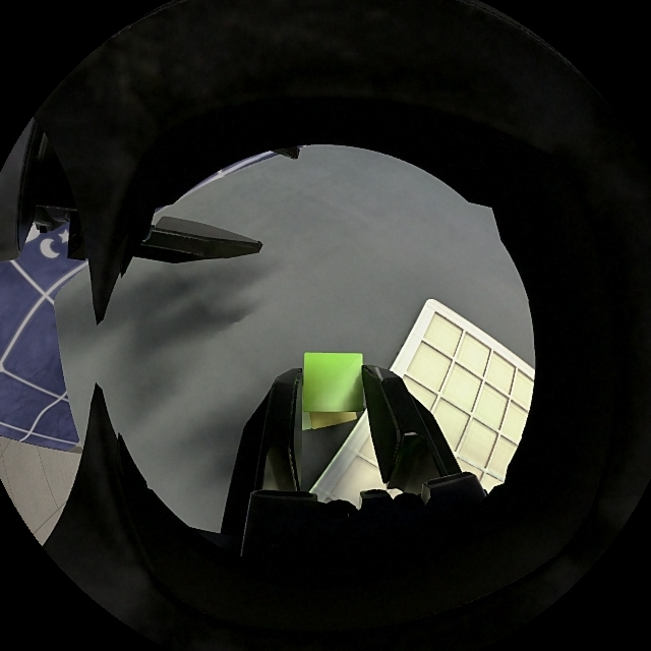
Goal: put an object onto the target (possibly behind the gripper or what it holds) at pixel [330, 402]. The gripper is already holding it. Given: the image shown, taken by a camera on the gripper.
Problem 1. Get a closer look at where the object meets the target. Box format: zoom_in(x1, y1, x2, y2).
zoom_in(270, 340, 380, 450)
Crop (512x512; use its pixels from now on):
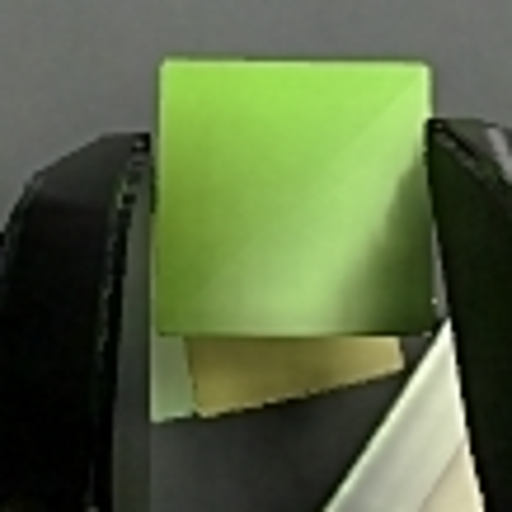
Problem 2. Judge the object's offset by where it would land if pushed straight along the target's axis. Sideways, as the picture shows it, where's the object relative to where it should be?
Too far left
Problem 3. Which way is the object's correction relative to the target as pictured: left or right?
Right
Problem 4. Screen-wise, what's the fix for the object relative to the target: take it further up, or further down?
Take it further down on the screen.
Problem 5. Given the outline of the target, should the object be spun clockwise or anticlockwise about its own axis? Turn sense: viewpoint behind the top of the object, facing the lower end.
anticlockwise
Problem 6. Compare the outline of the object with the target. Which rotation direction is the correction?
Counterclockwise
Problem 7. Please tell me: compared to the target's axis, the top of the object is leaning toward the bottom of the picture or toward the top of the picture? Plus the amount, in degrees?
8 deg down
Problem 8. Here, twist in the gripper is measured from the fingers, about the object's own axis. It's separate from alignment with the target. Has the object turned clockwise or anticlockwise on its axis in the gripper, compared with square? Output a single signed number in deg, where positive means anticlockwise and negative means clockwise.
-1
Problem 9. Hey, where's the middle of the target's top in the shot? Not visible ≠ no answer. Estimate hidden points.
(280, 292)
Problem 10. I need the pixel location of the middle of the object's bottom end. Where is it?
(293, 200)
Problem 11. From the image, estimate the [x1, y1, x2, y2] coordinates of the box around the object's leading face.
[155, 65, 429, 335]
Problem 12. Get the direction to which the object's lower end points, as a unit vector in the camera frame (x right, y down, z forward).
[-0.04, 0.34, 0.94]
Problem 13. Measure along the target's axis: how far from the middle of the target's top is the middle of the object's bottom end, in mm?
Unclear from nearly end-on: probably 25 to 41 mm. A side view would settle it.
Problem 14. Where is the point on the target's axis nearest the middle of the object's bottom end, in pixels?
(311, 224)
